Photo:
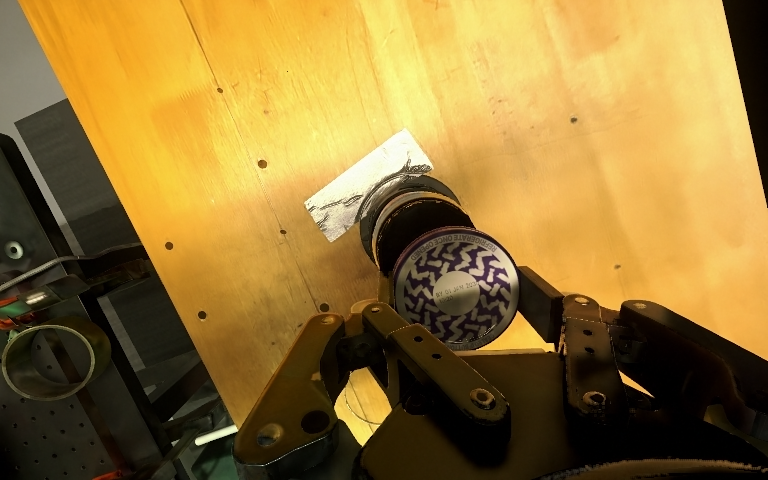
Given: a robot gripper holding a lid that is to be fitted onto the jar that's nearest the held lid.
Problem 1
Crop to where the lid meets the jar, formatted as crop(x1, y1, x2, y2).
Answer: crop(360, 160, 620, 420)
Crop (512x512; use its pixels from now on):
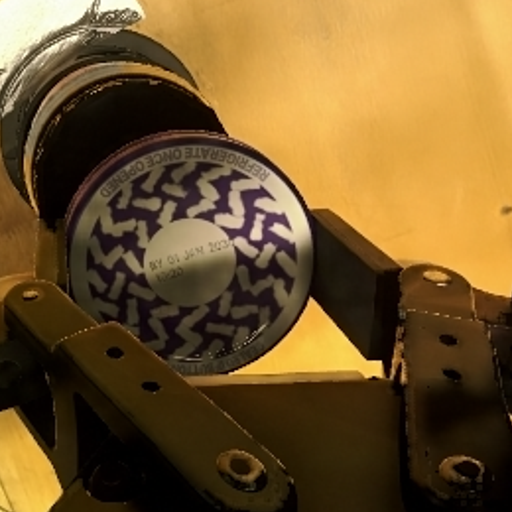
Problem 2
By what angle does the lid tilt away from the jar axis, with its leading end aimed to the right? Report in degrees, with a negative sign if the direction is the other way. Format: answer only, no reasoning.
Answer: 0
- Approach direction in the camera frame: [0.02, -0.15, 0.99]
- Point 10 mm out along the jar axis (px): (142, 192)
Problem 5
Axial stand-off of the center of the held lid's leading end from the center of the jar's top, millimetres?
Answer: Hard to tell when looking along the axis: about 4 to 23 mm. A look from the side would help.
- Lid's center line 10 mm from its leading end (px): (191, 265)
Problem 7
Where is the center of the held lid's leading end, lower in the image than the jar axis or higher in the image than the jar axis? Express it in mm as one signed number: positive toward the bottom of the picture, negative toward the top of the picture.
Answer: +16
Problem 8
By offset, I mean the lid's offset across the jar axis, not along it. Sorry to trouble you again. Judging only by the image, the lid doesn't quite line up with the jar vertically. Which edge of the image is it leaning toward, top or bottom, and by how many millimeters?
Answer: Bottom, 16 mm
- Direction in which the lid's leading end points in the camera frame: [0.02, -0.17, 0.99]
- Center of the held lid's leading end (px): (183, 252)
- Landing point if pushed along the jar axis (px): (173, 238)
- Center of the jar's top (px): (138, 185)
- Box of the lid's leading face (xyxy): [59, 129, 308, 367]
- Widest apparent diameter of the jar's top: 210 px
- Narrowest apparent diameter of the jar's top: 200 px
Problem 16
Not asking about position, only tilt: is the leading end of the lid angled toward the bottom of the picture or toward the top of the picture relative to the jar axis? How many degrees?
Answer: 1° up
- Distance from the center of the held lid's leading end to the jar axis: 19 mm
